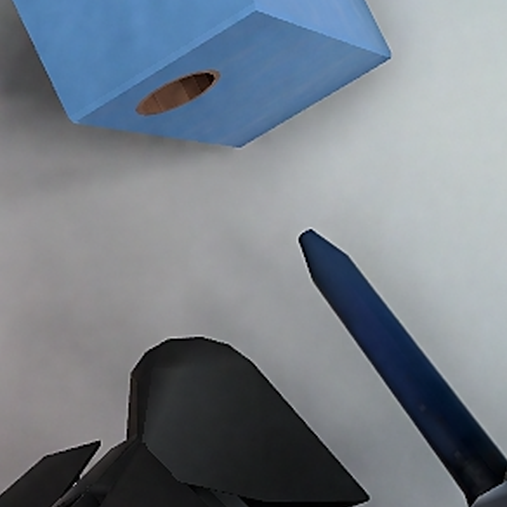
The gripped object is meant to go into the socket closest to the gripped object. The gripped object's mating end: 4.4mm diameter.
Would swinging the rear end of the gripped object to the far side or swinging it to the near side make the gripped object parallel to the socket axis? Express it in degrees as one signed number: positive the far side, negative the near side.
10

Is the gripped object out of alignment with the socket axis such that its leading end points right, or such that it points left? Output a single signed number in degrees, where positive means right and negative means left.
-10

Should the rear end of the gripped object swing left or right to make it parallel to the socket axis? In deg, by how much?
left, 10°
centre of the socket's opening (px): (178, 92)
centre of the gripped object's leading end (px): (305, 234)
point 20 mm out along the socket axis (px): (274, 291)
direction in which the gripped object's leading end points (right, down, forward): [-0.59, -0.76, 0.29]
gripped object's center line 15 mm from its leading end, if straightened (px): (379, 386)
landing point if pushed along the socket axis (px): (224, 70)
